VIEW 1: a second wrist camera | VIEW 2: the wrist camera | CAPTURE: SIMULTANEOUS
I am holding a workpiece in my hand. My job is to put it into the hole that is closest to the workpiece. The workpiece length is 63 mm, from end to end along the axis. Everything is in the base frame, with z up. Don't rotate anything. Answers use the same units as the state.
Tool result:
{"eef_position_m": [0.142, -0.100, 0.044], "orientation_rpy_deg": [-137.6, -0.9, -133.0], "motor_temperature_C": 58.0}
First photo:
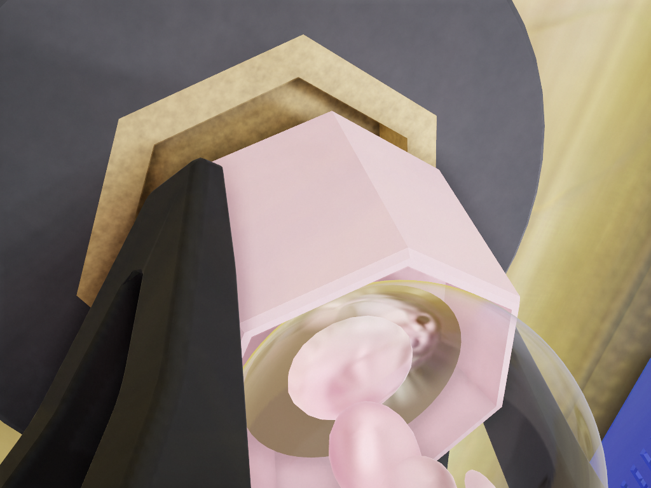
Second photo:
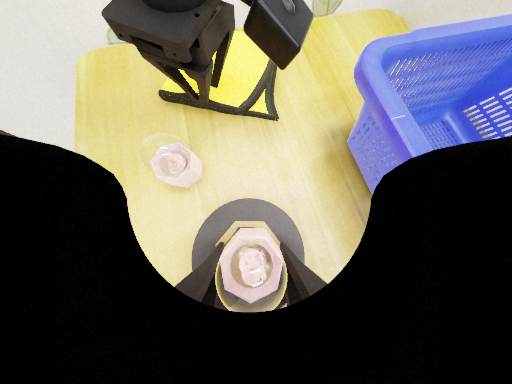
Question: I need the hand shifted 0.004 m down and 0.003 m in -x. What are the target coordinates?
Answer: [0.139, -0.100, 0.040]

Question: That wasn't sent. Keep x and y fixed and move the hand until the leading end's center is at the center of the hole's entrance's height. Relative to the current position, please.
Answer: [0.000, 0.000, -0.004]
